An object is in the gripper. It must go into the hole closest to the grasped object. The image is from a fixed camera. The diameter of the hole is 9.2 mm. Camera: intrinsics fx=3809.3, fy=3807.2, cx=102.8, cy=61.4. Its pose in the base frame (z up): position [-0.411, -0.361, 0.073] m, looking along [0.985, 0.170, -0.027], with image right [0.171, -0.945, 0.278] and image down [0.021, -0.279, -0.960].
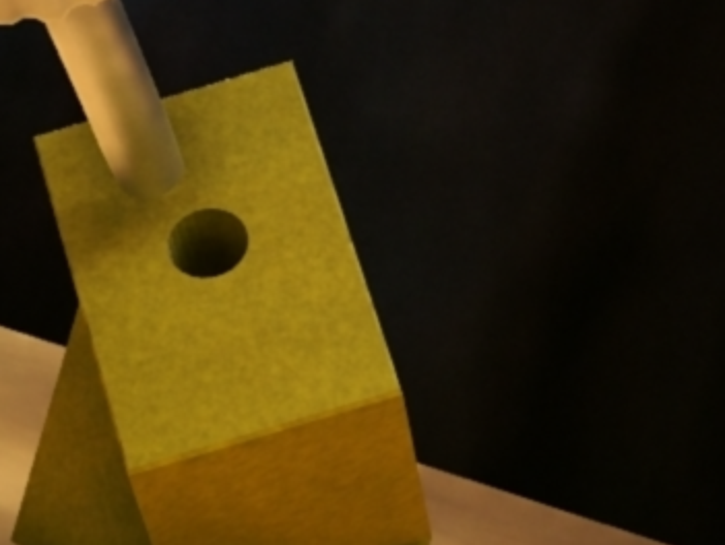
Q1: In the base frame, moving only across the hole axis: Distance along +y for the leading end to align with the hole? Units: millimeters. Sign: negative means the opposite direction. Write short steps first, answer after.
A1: Move right ≈ 4.1 mm, along [0.15, -0.83, 0.53]
Move to the far side ≈ -7.1 mm, along [0.50, 0.53, 0.69]
y: 4.1 × -0.83 + -7.1 × 0.53 = -7.2 mm
Final answer: -7.2
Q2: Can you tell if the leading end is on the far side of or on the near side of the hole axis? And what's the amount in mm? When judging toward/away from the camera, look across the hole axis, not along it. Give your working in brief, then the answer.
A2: Leading end at (149, 170), hole at (207, 243)
Gap along the axis ≈ 6.8 mm
Pushed straight in, it lands at (158, 201)
Its miss has a component of 53.7 px to the far side
Scale that way ≈ 7.53 px/mm
Offset = 53.7 / 7.53 = 7.1 mm
Final answer: Far side, 7.1 mm
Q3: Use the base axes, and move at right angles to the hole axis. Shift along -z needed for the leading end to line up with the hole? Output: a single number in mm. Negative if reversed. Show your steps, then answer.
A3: Move right ≈ 4.1 mm, along [0.15, -0.83, 0.53]
Move to the far side ≈ -7.1 mm, along [0.50, 0.53, 0.69]
z: 4.1 × 0.53 + -7.1 × 0.69 = -2.7 mm
Final answer: 2.7
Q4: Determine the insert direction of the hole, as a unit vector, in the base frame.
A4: [0.85, -0.16, -0.49]
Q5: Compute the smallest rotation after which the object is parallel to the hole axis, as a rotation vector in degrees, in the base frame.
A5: [2, 2, 2]
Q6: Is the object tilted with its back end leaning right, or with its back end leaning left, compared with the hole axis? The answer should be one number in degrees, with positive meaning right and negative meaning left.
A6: -3
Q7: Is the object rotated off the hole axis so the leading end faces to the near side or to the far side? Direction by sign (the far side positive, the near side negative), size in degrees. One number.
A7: 0
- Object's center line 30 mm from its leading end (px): (90, 30)
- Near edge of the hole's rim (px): (217, 277)
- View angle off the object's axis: 32°
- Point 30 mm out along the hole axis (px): (169, 102)
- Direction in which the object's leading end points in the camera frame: [0.22, 0.52, 0.83]
